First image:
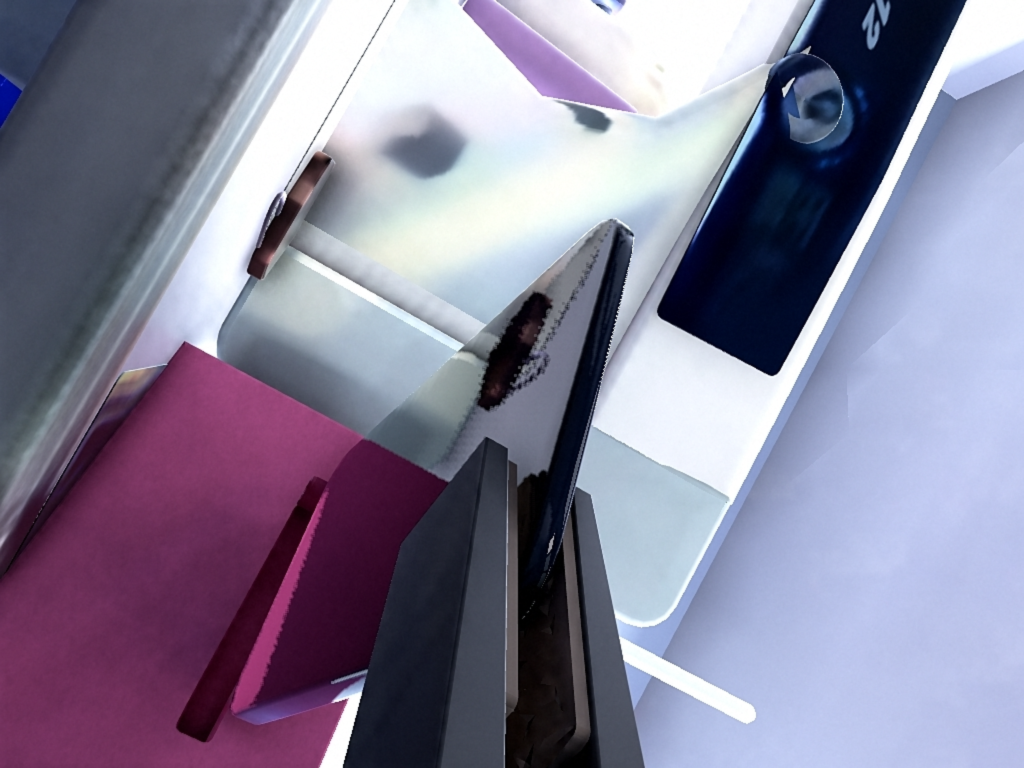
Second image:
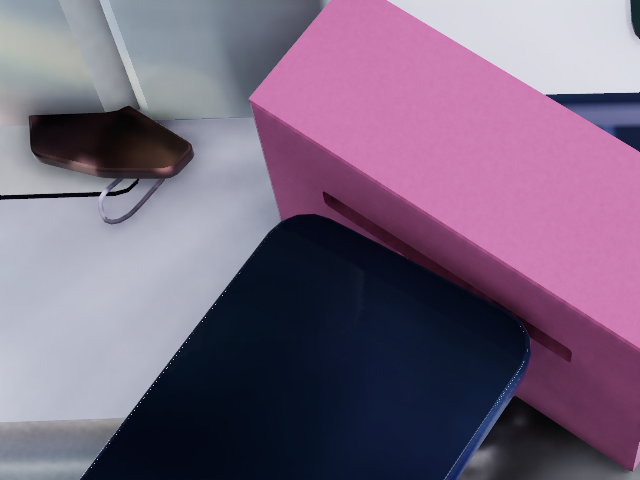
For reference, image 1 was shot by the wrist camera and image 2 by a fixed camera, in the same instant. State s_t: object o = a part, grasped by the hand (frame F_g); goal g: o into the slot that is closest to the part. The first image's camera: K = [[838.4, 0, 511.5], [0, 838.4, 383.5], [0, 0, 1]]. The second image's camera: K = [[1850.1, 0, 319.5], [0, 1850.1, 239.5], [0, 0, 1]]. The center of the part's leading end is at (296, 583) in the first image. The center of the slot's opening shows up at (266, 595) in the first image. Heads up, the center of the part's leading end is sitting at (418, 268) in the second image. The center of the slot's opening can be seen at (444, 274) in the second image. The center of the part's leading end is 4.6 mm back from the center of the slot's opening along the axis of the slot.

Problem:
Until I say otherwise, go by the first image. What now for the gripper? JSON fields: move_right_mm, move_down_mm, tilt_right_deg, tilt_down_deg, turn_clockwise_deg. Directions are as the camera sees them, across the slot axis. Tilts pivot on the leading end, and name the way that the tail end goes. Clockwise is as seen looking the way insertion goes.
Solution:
{"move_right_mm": -7.2, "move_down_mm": 3.3, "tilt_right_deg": -5, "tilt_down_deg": -6, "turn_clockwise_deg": 4}
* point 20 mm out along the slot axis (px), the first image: (281, 573)
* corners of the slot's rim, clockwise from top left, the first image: (312, 474), (341, 489), (209, 745), (172, 728)
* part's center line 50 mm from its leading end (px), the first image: (355, 541)
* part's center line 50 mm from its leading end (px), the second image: (319, 407)
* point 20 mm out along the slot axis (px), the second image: (402, 329)
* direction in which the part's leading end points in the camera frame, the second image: [0.55, -0.74, 0.39]
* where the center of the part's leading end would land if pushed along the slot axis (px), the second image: (427, 256)
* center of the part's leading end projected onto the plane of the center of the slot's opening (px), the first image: (292, 588)
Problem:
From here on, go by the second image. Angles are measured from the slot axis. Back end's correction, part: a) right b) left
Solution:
b
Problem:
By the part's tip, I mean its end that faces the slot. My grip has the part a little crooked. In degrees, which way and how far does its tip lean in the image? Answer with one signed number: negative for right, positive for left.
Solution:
2.0°
